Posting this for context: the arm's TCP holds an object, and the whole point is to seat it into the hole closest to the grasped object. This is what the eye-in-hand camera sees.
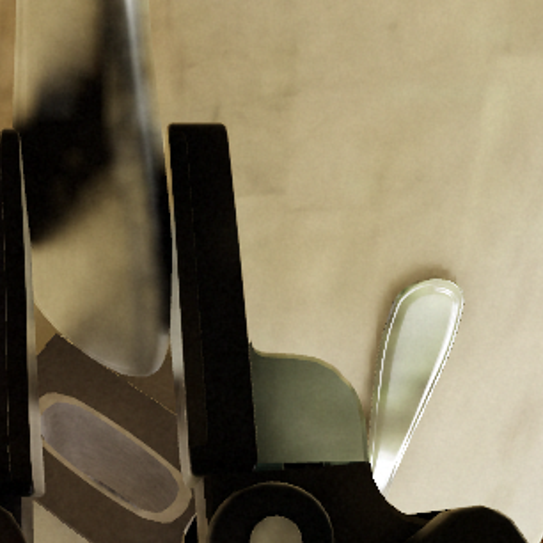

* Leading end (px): (96, 346)
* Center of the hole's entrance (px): (107, 456)
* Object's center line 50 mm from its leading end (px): (83, 109)
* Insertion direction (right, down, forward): [0.04, 0.57, 0.82]
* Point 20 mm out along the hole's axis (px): (102, 410)
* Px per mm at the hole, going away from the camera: 5.5
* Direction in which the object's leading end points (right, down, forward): [0.02, 0.57, 0.82]
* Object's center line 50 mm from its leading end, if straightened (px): (73, 111)
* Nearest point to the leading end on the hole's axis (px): (99, 383)
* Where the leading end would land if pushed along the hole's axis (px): (104, 424)
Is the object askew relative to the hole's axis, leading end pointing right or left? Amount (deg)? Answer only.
Left, 1°
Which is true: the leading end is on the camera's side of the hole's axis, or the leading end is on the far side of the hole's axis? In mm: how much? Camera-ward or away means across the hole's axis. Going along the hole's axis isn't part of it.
Far side, 5.8 mm
